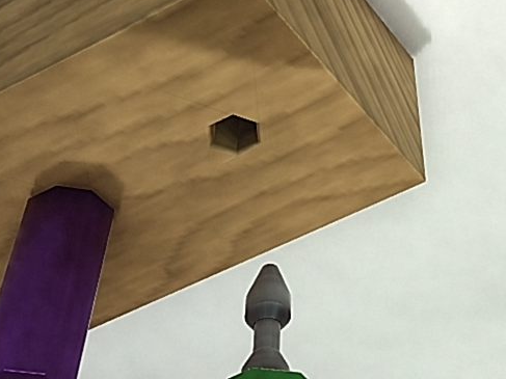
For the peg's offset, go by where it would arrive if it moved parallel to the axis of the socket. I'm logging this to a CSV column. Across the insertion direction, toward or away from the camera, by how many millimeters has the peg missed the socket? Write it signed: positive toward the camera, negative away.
9
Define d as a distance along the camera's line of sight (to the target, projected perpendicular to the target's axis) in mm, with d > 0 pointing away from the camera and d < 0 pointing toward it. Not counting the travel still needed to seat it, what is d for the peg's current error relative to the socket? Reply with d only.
-9
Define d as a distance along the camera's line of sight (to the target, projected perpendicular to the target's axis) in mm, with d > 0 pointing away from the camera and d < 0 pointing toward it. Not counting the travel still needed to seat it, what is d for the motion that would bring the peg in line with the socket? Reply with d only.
9
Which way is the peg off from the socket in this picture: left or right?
right
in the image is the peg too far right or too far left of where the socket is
too far right
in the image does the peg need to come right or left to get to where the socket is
left
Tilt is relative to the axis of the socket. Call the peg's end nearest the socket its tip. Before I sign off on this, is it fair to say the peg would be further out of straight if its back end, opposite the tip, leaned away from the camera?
No
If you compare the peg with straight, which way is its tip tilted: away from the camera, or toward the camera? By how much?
Away from the camera, 5 degrees
